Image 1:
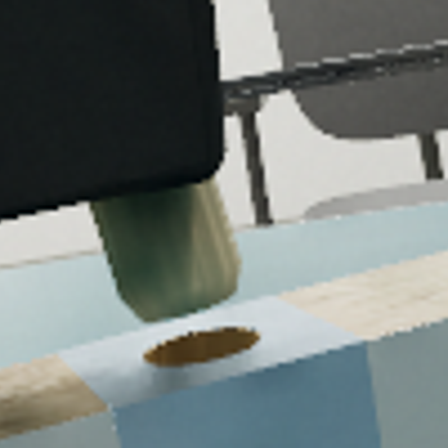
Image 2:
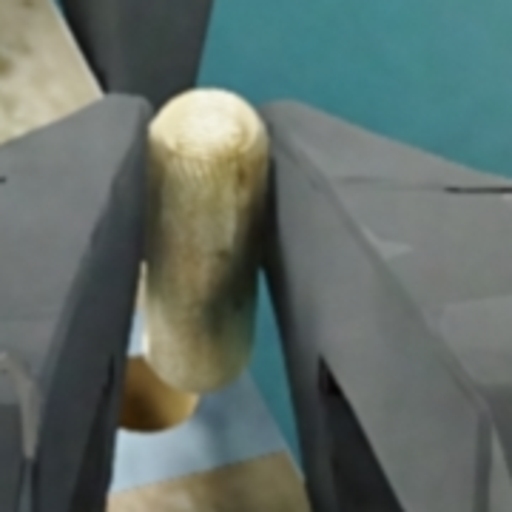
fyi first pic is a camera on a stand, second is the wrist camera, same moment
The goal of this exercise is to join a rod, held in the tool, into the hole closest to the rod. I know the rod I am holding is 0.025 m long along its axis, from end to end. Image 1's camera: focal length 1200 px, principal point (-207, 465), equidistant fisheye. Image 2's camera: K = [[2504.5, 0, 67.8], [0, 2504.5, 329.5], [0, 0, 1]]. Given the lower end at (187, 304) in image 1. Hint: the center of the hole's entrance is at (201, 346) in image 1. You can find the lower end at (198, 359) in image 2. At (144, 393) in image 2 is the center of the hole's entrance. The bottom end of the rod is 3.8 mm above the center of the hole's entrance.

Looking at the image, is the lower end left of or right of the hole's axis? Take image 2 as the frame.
Right

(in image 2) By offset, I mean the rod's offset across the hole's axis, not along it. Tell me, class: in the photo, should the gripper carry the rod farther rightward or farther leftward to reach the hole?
It should carry it farther leftward.
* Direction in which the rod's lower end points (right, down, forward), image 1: [0.36, 0.91, 0.22]
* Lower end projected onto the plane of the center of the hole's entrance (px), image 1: (198, 363)
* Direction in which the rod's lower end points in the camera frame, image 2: [0.01, 0.62, 0.78]
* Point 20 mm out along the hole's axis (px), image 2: (150, 191)
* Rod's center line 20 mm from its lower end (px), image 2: (206, 174)
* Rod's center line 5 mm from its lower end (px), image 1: (163, 227)
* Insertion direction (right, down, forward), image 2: [0.00, 0.71, 0.71]
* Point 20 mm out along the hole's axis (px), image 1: (138, 43)

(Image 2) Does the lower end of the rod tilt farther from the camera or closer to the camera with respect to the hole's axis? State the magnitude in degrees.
Farther, 6°

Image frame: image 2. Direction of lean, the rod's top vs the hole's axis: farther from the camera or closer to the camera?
Closer
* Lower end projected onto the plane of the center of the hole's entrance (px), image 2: (196, 396)
